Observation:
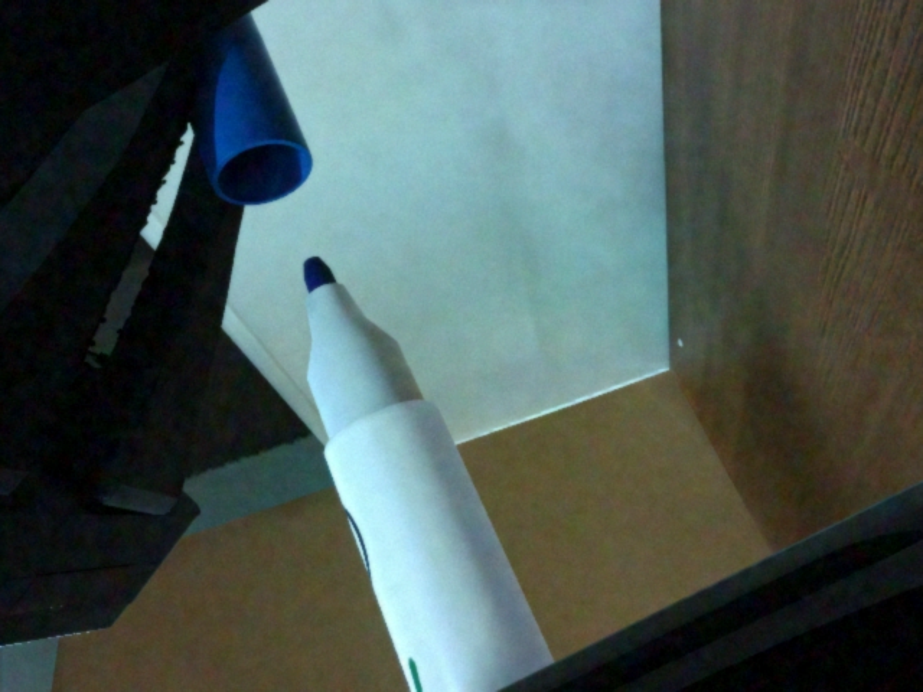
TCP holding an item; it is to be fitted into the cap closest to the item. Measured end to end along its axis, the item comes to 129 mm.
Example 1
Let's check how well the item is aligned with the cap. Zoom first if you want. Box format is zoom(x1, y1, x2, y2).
zoom(50, 0, 540, 490)
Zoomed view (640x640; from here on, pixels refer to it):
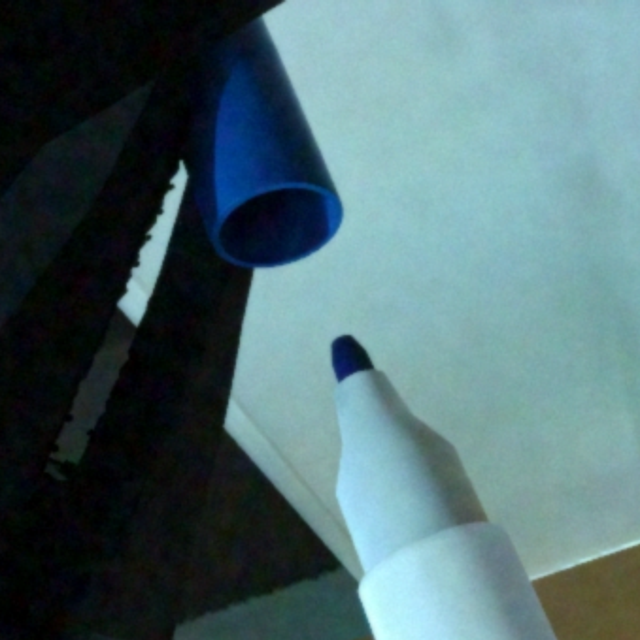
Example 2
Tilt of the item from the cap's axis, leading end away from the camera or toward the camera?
Away
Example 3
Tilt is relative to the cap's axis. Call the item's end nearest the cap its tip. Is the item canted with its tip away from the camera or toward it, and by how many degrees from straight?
Tip away from the camera, 4°
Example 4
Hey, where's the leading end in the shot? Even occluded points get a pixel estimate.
(340, 337)
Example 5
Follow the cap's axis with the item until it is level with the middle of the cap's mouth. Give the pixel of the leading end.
(292, 212)
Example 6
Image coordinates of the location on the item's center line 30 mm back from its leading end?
(442, 584)
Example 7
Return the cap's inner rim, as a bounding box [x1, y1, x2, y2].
[218, 187, 336, 263]
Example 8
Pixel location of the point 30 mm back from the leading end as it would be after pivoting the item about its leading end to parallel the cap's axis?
(439, 592)
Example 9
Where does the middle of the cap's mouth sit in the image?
(279, 227)
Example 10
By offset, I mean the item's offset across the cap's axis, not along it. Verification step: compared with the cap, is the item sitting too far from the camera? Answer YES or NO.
NO
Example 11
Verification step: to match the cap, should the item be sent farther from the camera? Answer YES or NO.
YES
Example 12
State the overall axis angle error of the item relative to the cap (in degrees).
5 deg
